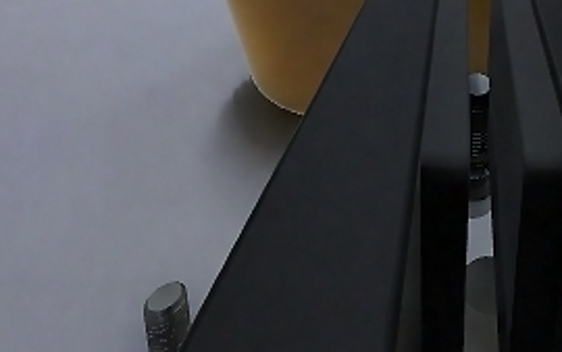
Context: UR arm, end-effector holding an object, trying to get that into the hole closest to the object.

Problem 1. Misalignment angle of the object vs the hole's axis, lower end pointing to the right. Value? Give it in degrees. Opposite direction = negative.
-1

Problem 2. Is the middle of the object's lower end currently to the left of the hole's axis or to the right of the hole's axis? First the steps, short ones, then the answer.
Lower end at [471, 193], hole at [490, 283]
Gap along the axis ≈ 15.3 mm
Pushed straight in, it lands at [470, 271]
Its miss has a component of 20.4 px to the left
Scale that way ≈ 5.96 px/mm
Offset = 20.4 / 5.96 = 3.4 mm
Final answer: left

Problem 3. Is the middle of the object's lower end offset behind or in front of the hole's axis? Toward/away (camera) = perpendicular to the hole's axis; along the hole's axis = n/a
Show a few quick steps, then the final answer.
Lower end at [471, 193], hole at [490, 283]
Gap along the axis ≈ 15.3 mm
Pushed straight in, it lands at [470, 271]
Its miss has a component of 11.5 px away from the viewer
Scale that way ≈ 5.54 px/mm
Offset = 11.5 / 5.54 = 2.1 mm
Final answer: behind

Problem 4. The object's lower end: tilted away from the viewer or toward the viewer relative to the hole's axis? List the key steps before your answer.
If it were straight, the object would be seen about 49° from end-on
It's seen about 30° from end-on
Its rear end leans 49 - 30 = 19° toward the viewer, so its lower end points away from the viewer
Final answer: away
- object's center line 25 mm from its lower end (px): [477, 89]
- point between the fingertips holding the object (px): [477, 35]
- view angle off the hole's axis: 42°
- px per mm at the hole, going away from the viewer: 5.7
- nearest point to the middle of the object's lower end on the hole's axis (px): [492, 204]
